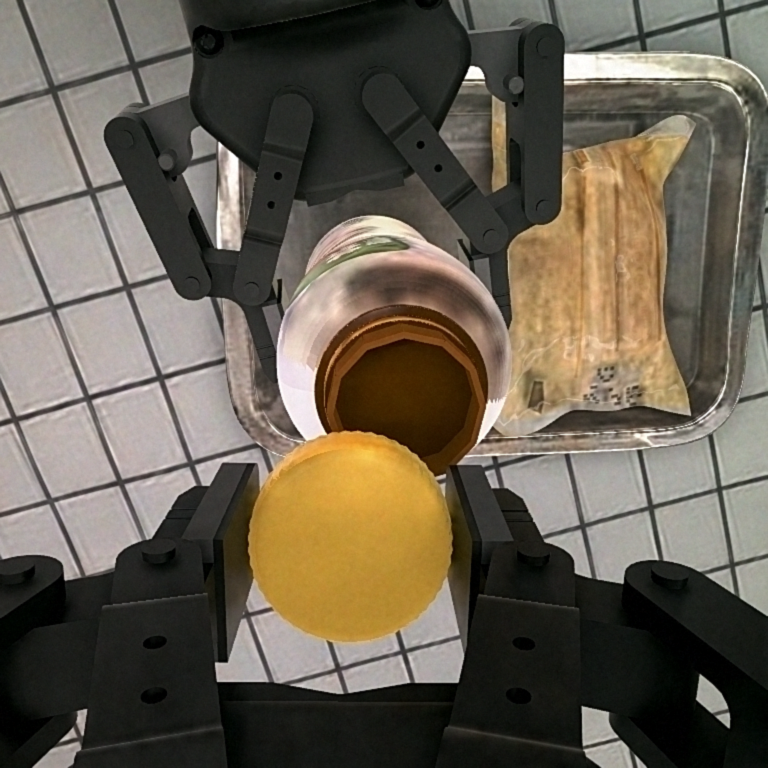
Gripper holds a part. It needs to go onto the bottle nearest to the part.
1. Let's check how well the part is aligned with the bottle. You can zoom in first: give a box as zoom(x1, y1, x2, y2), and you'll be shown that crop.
zoom(140, 260, 610, 730)
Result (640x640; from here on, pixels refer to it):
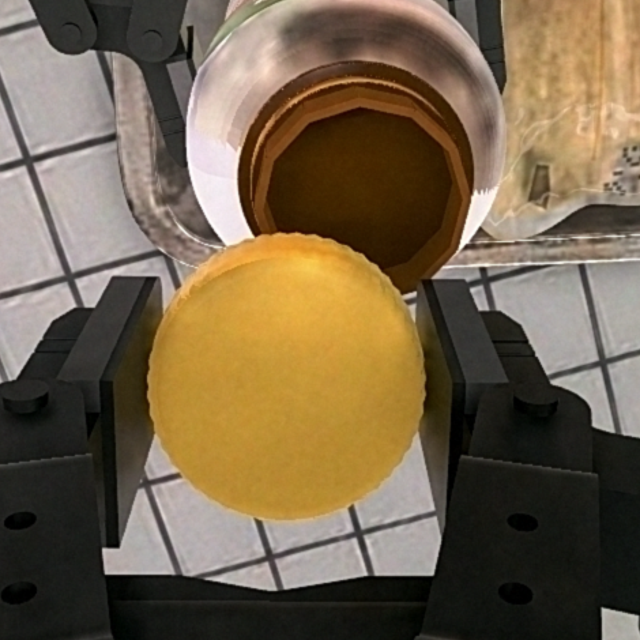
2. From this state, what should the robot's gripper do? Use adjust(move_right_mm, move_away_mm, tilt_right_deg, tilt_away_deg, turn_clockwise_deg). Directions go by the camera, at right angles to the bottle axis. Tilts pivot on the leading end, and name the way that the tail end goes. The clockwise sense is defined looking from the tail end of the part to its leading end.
adjust(14.5, -19.2, 0, 9, 0)
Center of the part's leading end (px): (288, 362)
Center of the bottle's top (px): (363, 204)
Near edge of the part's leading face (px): (271, 232)
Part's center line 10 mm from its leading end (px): (287, 382)
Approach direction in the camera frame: [-0.05, -0.25, 0.97]
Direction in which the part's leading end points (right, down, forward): [-0.03, -0.10, 0.99]
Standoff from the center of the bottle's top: 12.4 mm
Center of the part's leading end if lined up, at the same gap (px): (370, 229)
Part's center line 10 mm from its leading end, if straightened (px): (288, 393)
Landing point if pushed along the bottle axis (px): (287, 329)
